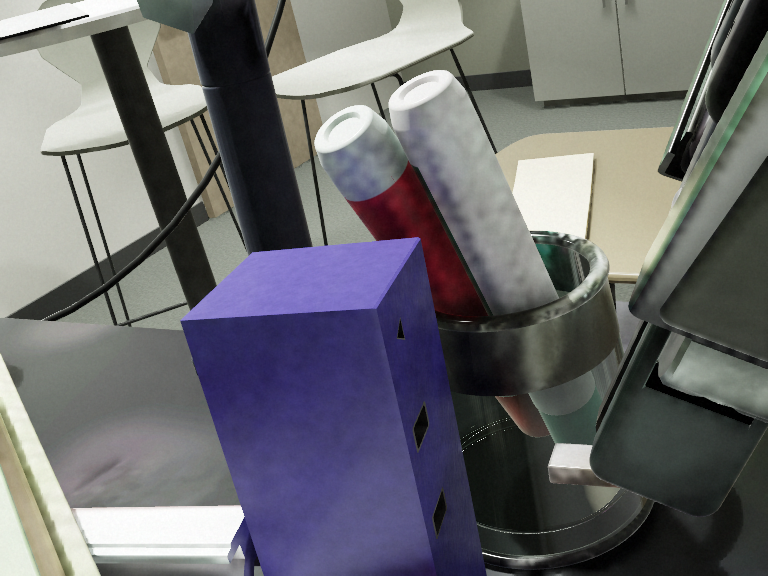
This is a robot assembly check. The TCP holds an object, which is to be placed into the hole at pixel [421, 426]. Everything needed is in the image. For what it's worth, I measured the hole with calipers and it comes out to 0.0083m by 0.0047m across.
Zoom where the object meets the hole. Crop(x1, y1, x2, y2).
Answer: crop(370, 296, 650, 576)
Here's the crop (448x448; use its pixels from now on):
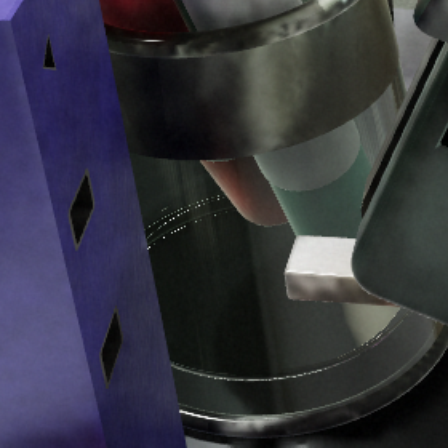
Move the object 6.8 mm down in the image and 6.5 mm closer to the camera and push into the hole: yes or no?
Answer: No. That move goes the wrong way. Tilt the object's tail end 4° up in the image and 4° farther from the camera, pivoting on its leading end. Move the object 6.8 mm up in the image and 6.5 mm closer to the camera. Then push it straight in.
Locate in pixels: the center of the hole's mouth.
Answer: [82, 208]
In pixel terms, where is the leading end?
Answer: [291, 266]
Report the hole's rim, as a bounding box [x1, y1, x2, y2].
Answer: [69, 172, 93, 246]
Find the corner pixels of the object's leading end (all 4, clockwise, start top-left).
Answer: [295, 233], [299, 261], [286, 300], [283, 272]
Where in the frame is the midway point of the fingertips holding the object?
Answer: [439, 269]
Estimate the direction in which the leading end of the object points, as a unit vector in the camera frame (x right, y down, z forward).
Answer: [-0.92, 0.02, 0.40]
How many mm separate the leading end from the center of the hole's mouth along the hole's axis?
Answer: 23.2 mm
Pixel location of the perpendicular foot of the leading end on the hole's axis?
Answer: [279, 206]
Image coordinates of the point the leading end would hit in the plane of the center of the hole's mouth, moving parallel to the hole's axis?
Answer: [98, 266]
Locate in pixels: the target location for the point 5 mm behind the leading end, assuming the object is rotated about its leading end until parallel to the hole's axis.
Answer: [335, 266]
